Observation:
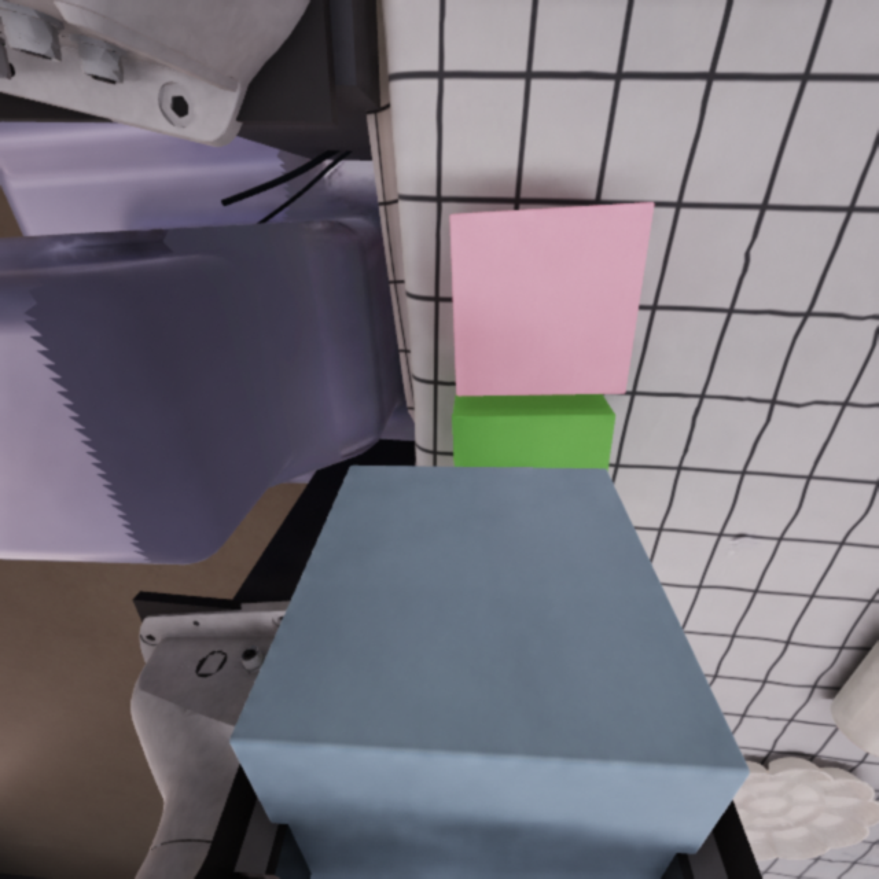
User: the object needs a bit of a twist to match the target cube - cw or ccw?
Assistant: ccw
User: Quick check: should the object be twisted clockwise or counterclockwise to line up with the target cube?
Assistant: counterclockwise
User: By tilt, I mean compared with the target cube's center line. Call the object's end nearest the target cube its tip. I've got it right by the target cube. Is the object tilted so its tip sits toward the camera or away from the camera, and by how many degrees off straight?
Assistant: Tip toward the camera, 3°
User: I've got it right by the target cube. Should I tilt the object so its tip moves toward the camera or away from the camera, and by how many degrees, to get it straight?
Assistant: Tip away from the camera, 3°
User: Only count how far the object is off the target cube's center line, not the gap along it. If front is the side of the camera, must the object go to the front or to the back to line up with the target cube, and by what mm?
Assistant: To the back, 6.0 mm.
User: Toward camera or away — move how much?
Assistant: 6.0 mm away from the camera.
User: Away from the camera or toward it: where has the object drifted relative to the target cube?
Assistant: Toward it
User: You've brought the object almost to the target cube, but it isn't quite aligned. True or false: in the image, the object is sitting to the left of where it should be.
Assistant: True
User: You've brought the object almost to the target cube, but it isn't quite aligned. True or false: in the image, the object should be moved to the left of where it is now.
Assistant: False
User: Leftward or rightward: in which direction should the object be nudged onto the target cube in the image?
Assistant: Rightward
